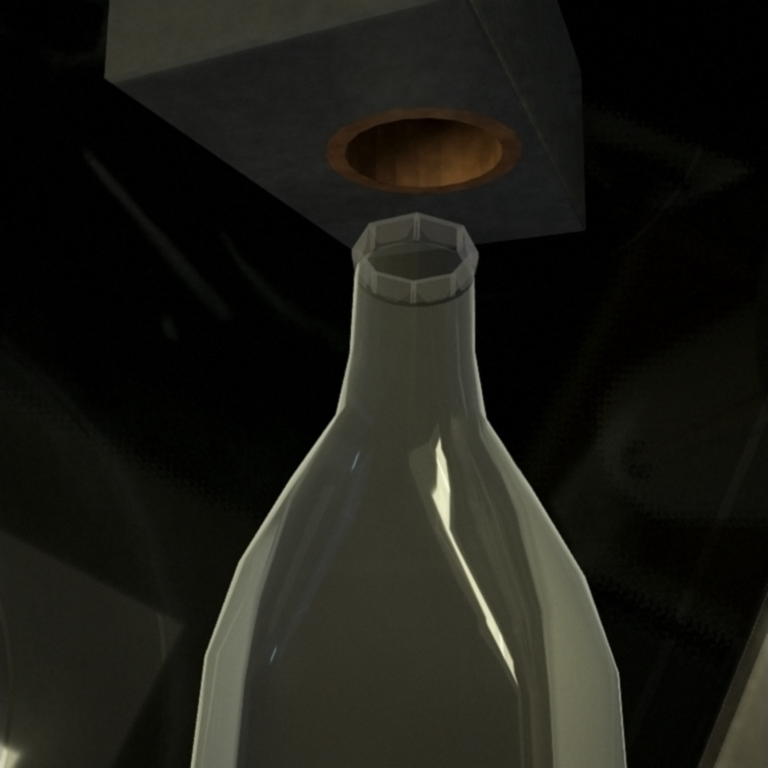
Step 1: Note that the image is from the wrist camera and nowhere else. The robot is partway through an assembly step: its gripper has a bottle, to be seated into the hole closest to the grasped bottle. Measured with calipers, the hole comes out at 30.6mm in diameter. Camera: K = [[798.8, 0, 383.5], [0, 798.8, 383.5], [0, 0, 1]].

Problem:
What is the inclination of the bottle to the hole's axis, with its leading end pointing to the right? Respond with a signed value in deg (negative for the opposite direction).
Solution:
1
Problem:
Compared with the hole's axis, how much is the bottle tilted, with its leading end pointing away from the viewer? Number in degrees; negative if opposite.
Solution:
16
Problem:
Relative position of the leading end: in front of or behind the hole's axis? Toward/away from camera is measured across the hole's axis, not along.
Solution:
behind
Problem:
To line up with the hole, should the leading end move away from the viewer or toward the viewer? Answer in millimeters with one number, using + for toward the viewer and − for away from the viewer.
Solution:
9.7
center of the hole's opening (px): [423, 155]
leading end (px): [415, 250]
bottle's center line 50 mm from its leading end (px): [409, 486]
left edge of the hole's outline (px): [344, 156]
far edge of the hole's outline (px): [422, 187]
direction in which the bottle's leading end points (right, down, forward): [0.04, -0.91, 0.42]
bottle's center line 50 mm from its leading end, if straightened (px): [414, 498]
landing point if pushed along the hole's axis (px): [415, 176]
